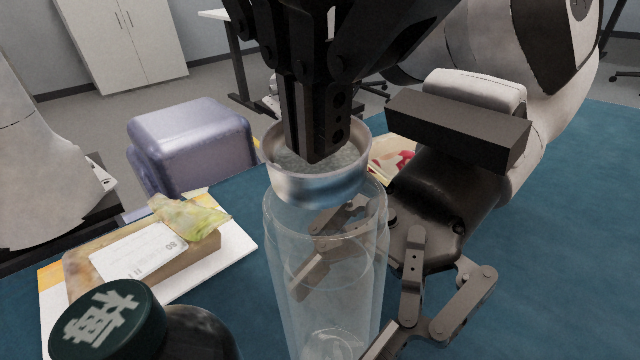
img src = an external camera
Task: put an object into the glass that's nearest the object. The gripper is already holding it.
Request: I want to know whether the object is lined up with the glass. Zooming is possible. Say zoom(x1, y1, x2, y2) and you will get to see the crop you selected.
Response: zoom(230, 90, 450, 310)
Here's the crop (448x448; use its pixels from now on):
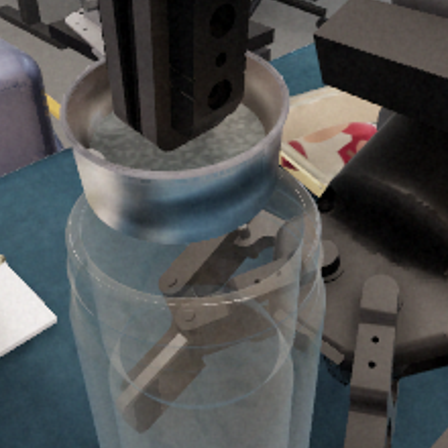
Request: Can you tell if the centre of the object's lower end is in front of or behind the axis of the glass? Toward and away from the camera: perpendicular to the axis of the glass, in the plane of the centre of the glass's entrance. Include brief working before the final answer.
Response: Bottom at (180, 170), glass at (192, 214)
Gap along the axis ≈ 7.8 mm
Pushed straight in, it lands at (181, 196)
Its miss has a component of 19.0 px away from the viewer
Scale that way ≈ 2.48 px/mm
Offset = 19.0 / 2.48 = 7.7 mm
So: behind
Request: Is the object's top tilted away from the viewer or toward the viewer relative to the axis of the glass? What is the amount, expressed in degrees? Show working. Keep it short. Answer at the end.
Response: If it were straight, the object would be seen about 55° from end-on
It's seen about 48° from end-on
Its top leans 55 - 48 = 7° toward the viewer, so its bottom points away from the viewer
So: toward, 7°
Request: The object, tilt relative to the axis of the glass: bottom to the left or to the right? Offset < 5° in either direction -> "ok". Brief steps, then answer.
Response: Bottom at (180, 170)
10 mm back along its center line: (177, 139)
If it were straight, that would be at (177, 135)
The difference has a component of 0.6 px to the left
At about 4.25 px/mm, that's 0.6 / 4.25 = 0.1 mm
Its top leans asin(0.1 / 10) = 1° that way, so its bottom points to the right
So: ok
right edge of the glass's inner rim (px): (304, 207)
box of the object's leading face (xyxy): [83, 112, 277, 243]
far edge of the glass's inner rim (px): (187, 153)
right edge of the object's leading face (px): (276, 163)
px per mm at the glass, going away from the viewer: 2.6
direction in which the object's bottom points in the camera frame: [0.06, 0.72, 0.69]
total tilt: 8°
